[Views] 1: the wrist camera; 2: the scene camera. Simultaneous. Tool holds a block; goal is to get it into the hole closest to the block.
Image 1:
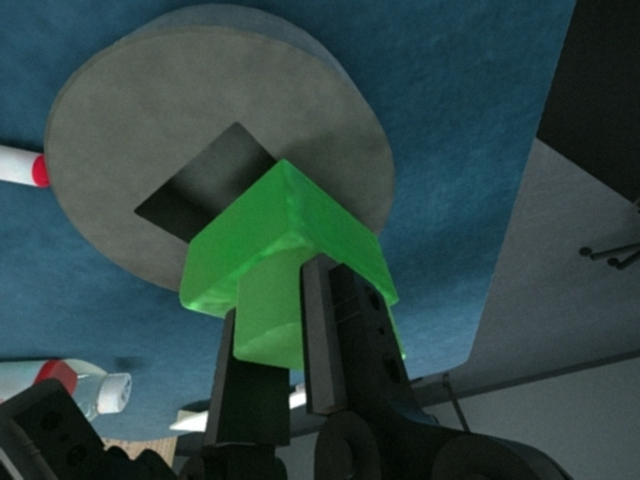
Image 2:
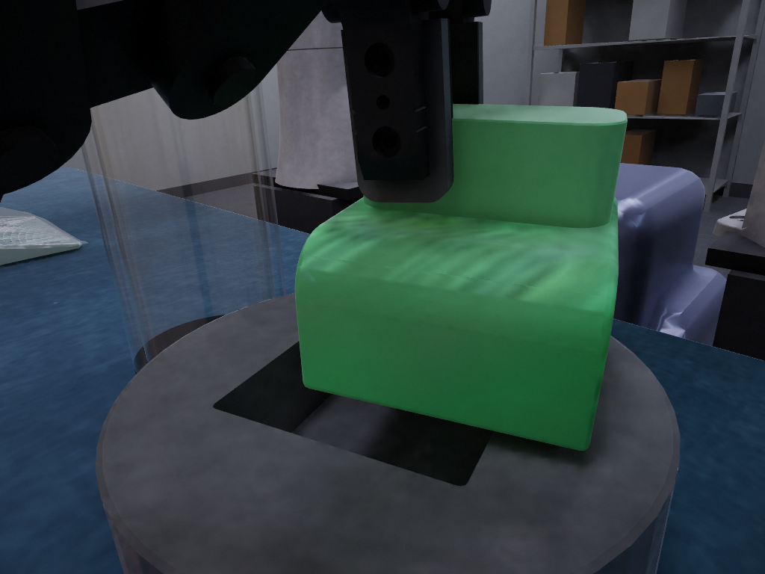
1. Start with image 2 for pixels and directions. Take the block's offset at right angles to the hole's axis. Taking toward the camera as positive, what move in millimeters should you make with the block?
2 mm

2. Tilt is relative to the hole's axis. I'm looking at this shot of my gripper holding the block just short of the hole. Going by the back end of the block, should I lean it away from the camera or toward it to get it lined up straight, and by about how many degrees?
Away from the camera, 3°

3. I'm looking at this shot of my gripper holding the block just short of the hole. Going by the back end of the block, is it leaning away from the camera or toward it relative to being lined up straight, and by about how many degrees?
Toward the camera, 3°

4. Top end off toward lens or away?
toward

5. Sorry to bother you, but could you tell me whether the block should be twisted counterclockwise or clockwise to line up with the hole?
Clockwise

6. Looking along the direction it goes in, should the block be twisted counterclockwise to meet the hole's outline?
No.

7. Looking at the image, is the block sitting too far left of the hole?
No

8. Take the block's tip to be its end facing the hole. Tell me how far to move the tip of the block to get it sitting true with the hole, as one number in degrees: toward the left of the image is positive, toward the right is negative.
-2°

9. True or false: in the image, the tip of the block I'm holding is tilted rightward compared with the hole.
False
